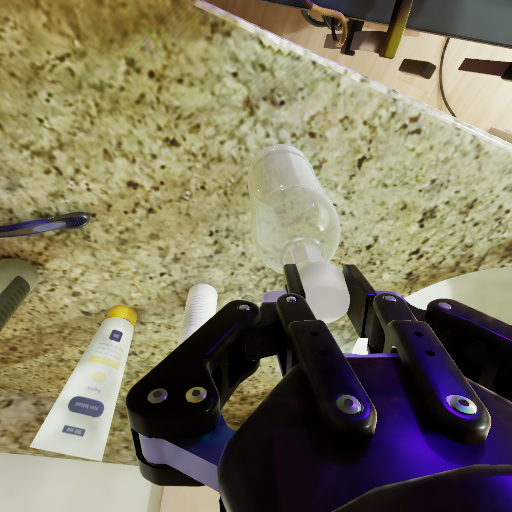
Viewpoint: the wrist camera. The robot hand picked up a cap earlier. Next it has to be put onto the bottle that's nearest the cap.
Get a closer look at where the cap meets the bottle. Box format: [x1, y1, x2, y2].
[260, 230, 360, 330]
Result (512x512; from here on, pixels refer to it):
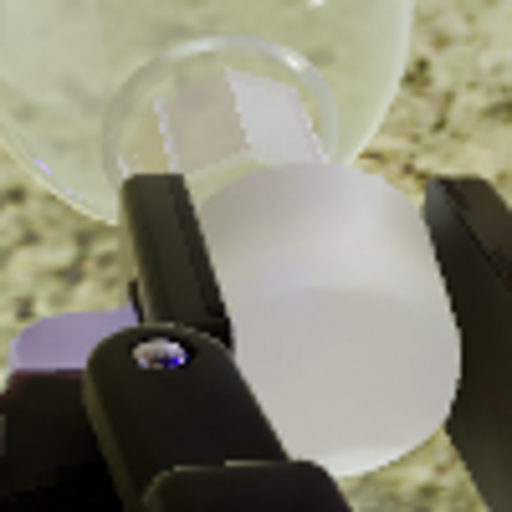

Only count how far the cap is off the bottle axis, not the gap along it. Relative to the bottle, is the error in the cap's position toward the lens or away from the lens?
Away from the lens

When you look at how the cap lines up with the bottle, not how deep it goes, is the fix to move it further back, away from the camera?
No

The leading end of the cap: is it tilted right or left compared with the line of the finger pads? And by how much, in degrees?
1 degree right
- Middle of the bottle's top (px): (246, 234)
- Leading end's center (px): (297, 265)
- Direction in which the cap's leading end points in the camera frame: [0.02, -0.58, 0.81]
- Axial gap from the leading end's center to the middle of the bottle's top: 0.0043 m
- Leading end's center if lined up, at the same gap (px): (254, 259)
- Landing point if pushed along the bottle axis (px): (289, 240)
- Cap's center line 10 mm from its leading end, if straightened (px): (318, 328)
